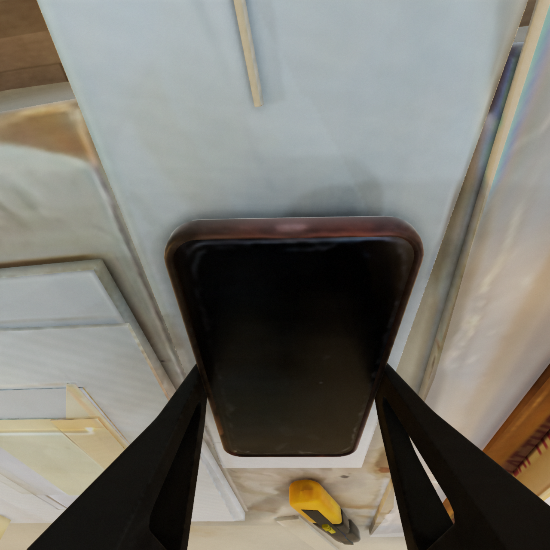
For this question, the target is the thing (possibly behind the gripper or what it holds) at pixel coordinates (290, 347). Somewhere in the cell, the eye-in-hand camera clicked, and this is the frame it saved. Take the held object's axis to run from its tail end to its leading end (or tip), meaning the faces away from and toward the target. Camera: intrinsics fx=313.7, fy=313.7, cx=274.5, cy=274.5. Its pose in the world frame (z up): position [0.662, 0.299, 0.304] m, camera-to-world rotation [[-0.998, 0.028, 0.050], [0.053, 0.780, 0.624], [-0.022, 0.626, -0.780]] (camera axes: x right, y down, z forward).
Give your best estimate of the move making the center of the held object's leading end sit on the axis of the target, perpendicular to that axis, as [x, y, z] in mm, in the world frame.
[-0.2, -0.9, 0.0]
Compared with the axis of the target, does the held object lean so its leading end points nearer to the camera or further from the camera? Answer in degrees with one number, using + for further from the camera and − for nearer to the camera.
-1
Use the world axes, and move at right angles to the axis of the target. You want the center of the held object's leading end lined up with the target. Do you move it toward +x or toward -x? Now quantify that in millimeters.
0.2 mm -x
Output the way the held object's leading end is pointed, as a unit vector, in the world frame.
[0.01, -0.02, -1.00]
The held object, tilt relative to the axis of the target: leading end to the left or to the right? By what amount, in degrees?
1° left
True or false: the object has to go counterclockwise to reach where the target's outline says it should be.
True.
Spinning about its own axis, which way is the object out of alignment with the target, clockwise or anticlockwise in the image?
It's out clockwise.
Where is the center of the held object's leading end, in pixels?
(290, 367)
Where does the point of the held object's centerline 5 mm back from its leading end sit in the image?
(290, 377)
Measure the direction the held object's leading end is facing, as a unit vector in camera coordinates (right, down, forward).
[0.01, -0.64, 0.77]
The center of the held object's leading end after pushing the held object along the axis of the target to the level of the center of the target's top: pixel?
(290, 348)
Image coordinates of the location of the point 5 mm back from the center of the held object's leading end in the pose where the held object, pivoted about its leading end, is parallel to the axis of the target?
(290, 377)
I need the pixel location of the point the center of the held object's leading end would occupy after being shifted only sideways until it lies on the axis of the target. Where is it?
(290, 366)
